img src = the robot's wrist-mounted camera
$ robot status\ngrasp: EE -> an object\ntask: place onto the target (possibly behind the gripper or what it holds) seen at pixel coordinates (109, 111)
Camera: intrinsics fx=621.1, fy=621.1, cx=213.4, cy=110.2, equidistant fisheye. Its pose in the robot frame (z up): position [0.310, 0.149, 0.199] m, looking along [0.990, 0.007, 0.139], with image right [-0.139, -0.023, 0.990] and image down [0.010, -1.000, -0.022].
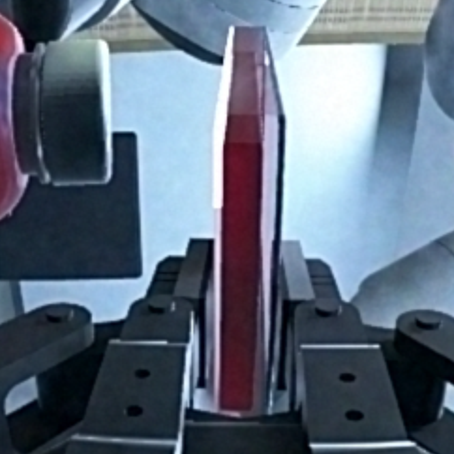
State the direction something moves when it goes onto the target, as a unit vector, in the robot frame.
[0.00, 0.00, -1.00]
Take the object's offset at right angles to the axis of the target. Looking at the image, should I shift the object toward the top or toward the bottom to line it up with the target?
Shift it toward the top of the image.
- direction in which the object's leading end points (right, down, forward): [-1.00, -0.02, 0.05]
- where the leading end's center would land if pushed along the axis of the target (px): (111, 197)
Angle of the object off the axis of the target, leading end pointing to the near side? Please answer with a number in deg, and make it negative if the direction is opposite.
-11
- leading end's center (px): (225, 193)
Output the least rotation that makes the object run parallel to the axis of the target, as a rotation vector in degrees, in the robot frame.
[-2, 11, 0]
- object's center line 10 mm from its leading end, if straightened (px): (256, 191)
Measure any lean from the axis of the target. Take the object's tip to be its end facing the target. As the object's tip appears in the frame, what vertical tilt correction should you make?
Tip tilted down
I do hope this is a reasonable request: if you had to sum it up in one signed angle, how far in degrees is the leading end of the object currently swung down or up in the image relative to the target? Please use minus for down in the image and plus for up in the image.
+3°
